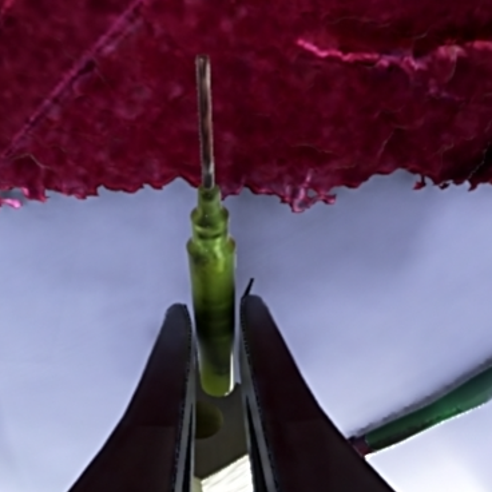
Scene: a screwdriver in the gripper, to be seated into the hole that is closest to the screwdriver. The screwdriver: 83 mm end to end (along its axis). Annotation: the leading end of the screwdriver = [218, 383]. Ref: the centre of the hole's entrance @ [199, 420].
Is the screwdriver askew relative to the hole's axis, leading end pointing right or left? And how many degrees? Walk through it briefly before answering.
Leading end at [218, 383]
50 mm back along its center line: [210, 232]
If it were straight, that would be at [209, 243]
The difference has a component of 2.9 px right
At about 5.83 px/mm, that's 2.9 / 5.83 = 0.5 mm
Its rear end leans asin(0.5 / 50) = 1° that way, so its leading end points left
=> Left, 1 degree

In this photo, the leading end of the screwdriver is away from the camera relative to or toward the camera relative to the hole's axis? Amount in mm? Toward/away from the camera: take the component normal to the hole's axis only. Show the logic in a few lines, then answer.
Leading end at [218, 383], hole at [199, 420]
Gap along the axis ≈ 13.3 mm
Pushed straight in, it lands at [219, 406]
Its miss has a component of 11.4 px away from the camera
Scale that way ≈ 3.31 px/mm
Offset = 11.4 / 3.31 = 3.4 mm
=> Away, 3.4 mm

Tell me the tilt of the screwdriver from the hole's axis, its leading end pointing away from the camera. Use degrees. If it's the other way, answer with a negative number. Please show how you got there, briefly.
Leading end at [218, 383]
50 mm back along its center line: [210, 232]
If it were straight, that would be at [209, 243]
The difference has a component of 11.0 px away from the camera
At about 4.11 px/mm, that's 11.0 / 4.11 = 2.7 mm
Its rear end leans asin(2.7 / 50) = 3° that way, so its leading end points toward the camera
=> -3

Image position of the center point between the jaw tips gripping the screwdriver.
[215, 316]

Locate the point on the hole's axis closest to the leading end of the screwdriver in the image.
[196, 398]
